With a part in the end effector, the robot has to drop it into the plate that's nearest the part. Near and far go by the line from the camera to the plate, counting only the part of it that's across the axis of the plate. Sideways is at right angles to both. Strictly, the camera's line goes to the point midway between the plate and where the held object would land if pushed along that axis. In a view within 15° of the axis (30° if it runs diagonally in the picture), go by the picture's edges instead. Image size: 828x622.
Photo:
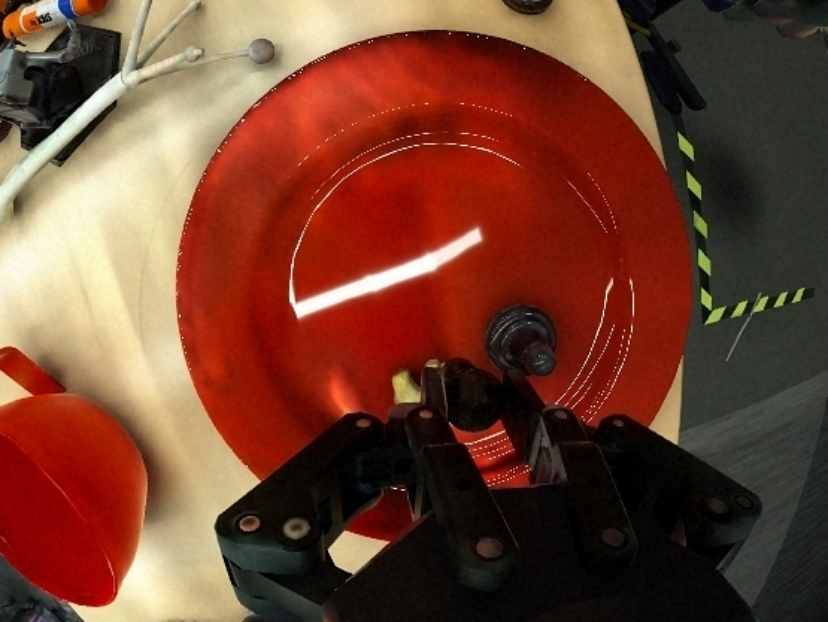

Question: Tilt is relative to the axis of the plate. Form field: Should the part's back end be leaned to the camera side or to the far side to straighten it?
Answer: The back end should be leaned 2° to the far side.
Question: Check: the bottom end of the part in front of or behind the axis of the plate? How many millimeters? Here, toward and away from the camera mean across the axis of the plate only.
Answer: Behind, 28 mm
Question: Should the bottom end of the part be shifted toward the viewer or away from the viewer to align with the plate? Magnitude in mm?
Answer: Toward, 28 mm
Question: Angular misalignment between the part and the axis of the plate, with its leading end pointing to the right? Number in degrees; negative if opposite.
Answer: -3
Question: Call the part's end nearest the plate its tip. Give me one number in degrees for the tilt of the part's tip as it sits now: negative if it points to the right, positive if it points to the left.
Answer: +3°
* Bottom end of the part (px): [458, 374]
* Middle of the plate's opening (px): [454, 309]
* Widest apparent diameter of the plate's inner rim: 461 px
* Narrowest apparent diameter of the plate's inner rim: 449 px
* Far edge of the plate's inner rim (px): [536, 489]
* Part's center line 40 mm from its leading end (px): [478, 407]
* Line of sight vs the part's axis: 21°
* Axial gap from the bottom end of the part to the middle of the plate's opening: 1 mm
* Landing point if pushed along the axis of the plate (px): [458, 373]
